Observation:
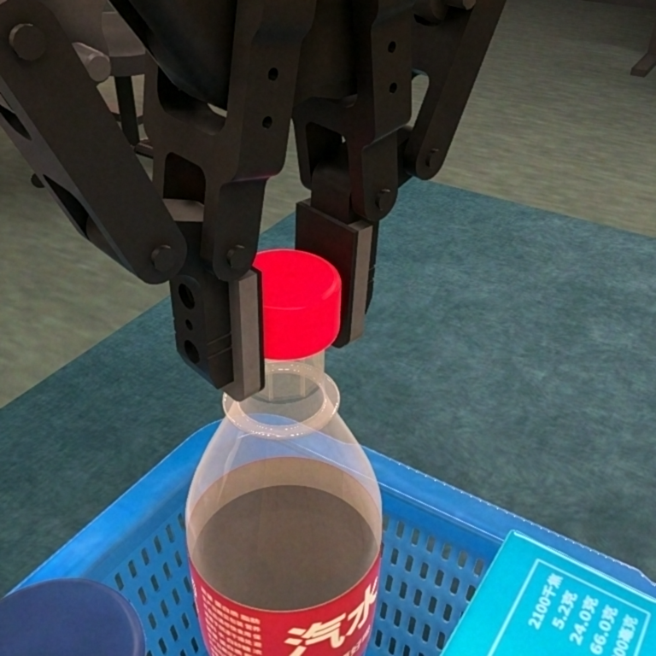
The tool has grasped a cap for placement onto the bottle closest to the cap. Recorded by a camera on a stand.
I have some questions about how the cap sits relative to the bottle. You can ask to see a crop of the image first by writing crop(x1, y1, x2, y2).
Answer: crop(200, 220, 400, 420)
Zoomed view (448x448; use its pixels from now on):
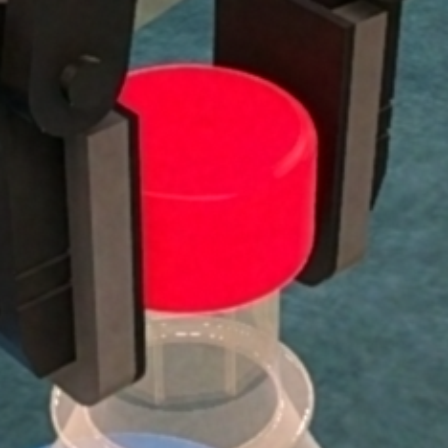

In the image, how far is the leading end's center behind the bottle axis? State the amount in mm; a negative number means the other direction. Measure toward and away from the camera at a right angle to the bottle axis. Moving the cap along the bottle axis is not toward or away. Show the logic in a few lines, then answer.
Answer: Leading end at (188, 243), bottle at (178, 258)
Gap along the axis ≈ 1.2 mm
Pushed straight on, it lands at (188, 251)
Its miss has a component of 6.8 px away from the viewer
Scale that way ≈ 4.89 px/mm
Offset = 6.8 / 4.89 = 1.4 mm
So: 1.4
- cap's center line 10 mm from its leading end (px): (187, 173)
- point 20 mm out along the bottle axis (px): (174, 113)
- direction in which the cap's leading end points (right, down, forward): [-0.02, 0.81, 0.59]
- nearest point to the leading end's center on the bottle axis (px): (178, 250)
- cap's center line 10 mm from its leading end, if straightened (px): (187, 172)
